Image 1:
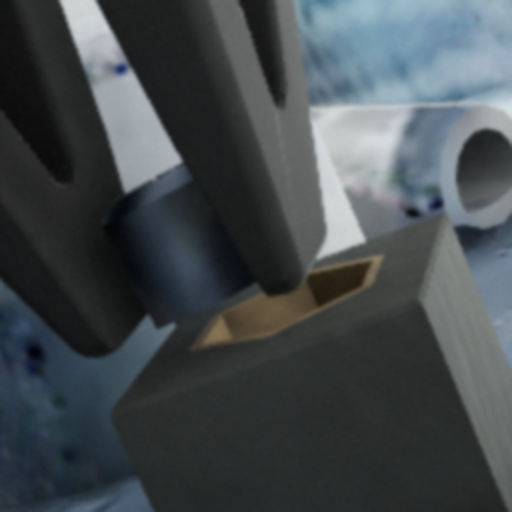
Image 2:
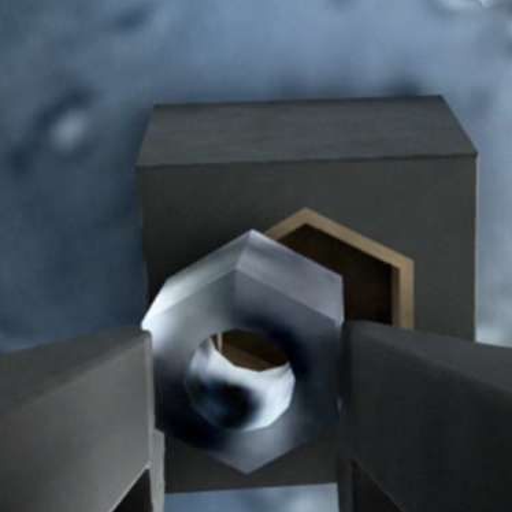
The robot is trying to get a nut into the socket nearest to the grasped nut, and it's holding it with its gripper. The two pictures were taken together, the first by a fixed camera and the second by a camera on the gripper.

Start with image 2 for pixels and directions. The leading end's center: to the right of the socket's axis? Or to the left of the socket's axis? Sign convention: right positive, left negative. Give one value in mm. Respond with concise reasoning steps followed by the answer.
Leading end at (257, 325), socket at (309, 322)
Gap along the axis ≈ 3.1 mm
Pushed straight in, it lands at (256, 312)
Its miss has a component of 51.8 px left
Scale that way ≈ 11.47 px/mm
Offset = 51.8 / 11.47 = 4.5 mm
Final answer: -4.5
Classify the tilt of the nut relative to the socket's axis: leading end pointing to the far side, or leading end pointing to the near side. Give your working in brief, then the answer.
Leading end at (257, 325)
10 mm back along its center line: (242, 369)
If it were straight, that would be at (257, 374)
The difference has a component of 6.0 px to the near side
At about 11.76 px/mm, that's 6.0 / 11.76 = 0.5 mm
Its back end leans asin(0.5 / 10) = 3° that way, so its leading end points to the far side
Final answer: far side
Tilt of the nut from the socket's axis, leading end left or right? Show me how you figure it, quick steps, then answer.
Leading end at (257, 325)
10 mm back along its center line: (242, 369)
If it were straight, that would be at (257, 374)
The difference has a component of 14.6 px left
At about 12.96 px/mm, that's 14.6 / 12.96 = 1.1 mm
Its back end leans asin(1.1 / 10) = 6° that way, so its leading end points right
Final answer: right
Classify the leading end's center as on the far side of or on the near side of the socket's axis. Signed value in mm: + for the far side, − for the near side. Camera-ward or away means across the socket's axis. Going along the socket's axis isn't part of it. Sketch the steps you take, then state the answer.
Image 2: leading end at (257, 325), socket at (309, 322)
Image 1: leading end at (234, 284), socket at (288, 301)
Let g be the gap along the axis, d the offset away from image 2's camera, and s the offset to the right in image 2
s ≈ -4.5 mm
In image 2 it looks -0.2 mm out along the axis: 0.38 g + 0.92 d + 0.05 s = -0.2
In image 1 it looks 3.5 mm out along the axis: 0.98 g - 0.2 d - 0.05 s = 3.5
Solving: g = 3.1 mm, d = -1.2 mm
Final answer: -1.2
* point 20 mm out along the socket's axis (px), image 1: (204, 106)
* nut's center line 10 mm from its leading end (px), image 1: (183, 192)
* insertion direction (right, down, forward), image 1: [0.36, 0.91, 0.20]
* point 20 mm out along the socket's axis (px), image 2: (321, 425)
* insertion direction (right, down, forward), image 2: [-0.11, -0.34, 0.94]
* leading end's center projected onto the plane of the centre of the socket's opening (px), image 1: (247, 313)
